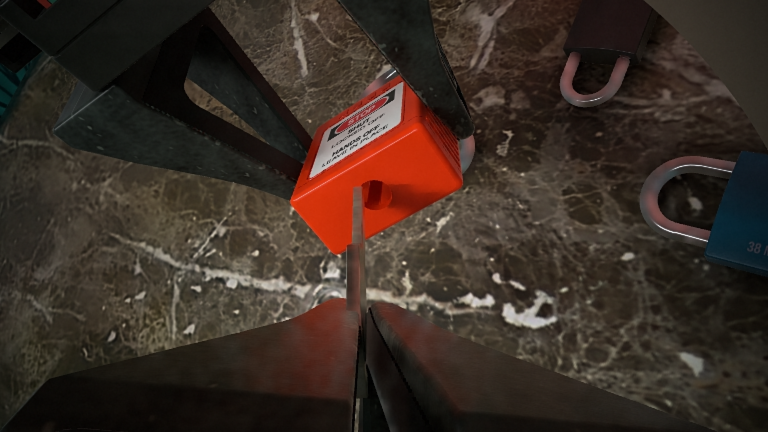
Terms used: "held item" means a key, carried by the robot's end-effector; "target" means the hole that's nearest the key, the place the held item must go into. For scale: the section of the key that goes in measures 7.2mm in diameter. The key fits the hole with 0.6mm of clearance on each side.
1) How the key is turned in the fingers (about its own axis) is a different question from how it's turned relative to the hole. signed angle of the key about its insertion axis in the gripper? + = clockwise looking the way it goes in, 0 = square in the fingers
-10.5°
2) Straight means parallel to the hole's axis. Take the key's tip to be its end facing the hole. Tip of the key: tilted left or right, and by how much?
Left by 4.6°
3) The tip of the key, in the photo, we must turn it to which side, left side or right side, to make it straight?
right
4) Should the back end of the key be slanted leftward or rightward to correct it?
It should be slanted leftward.
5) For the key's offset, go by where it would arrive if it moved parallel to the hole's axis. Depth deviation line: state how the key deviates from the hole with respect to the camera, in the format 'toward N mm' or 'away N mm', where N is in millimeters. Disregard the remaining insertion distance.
toward 2 mm
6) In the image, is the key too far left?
Yes
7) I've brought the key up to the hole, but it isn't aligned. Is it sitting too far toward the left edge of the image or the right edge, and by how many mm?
The left edge, 4 mm
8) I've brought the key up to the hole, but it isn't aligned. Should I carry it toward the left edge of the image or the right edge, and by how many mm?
The right edge, 4 mm
